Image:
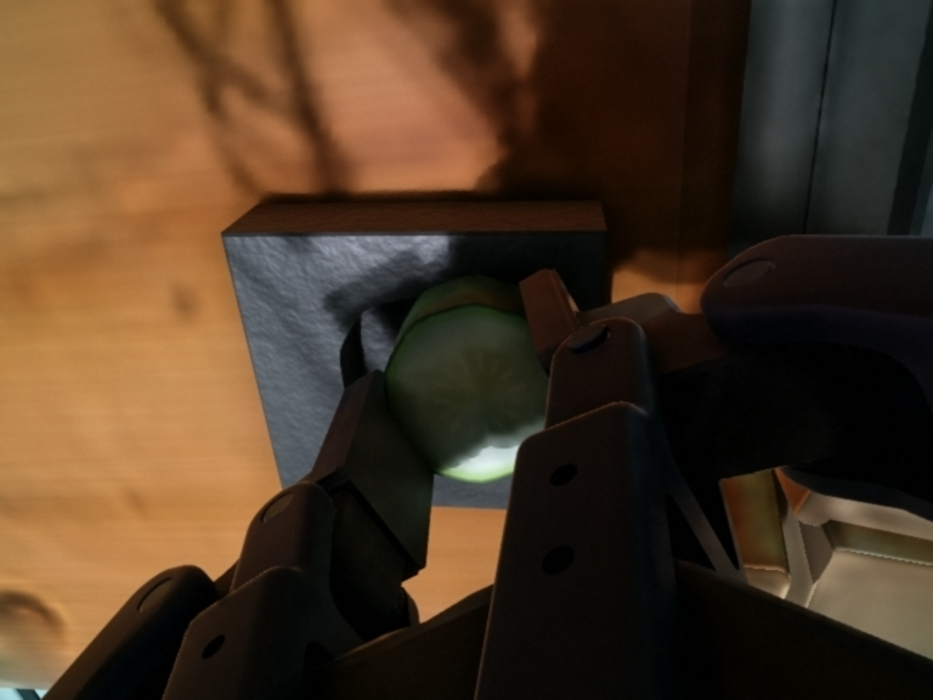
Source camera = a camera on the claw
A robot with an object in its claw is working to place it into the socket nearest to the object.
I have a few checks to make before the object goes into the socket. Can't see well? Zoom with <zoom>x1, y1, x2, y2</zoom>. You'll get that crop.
<zoom>260, 100, 780, 620</zoom>
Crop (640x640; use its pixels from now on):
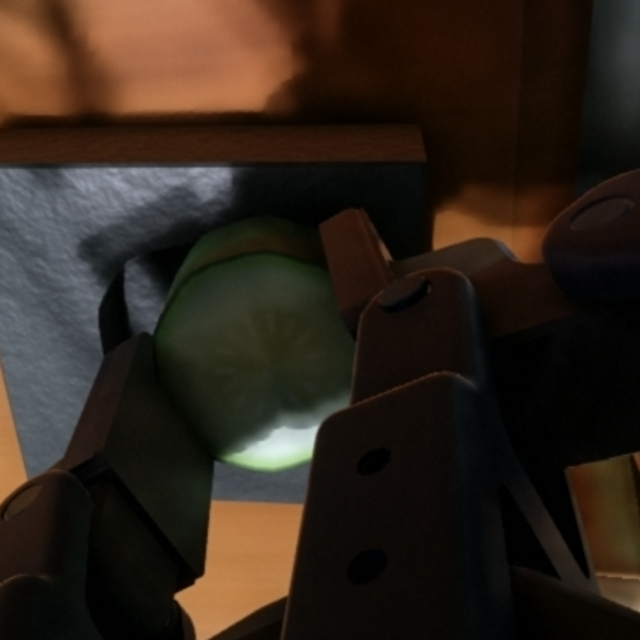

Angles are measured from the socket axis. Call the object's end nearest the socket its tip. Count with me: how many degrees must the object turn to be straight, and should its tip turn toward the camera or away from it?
10 degrees, toward the camera.

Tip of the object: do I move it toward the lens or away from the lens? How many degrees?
Toward the lens, 10°

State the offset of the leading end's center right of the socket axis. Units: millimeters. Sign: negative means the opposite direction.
10.9

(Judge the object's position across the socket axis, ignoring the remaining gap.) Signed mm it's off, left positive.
-10.9 mm

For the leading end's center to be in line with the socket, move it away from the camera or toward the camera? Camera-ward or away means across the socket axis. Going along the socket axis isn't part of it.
Away

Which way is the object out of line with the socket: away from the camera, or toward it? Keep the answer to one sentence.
It is out of line toward the camera.

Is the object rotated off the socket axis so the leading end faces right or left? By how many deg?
Left, 2 degrees

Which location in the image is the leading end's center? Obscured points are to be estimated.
(270, 318)

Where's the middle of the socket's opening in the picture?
(201, 342)

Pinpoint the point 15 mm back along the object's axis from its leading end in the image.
(269, 353)

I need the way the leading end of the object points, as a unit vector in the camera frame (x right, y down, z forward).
[0.03, -0.35, 0.94]

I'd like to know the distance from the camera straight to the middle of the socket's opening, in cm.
15.1 cm

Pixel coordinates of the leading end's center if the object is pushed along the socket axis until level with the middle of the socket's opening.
(274, 299)
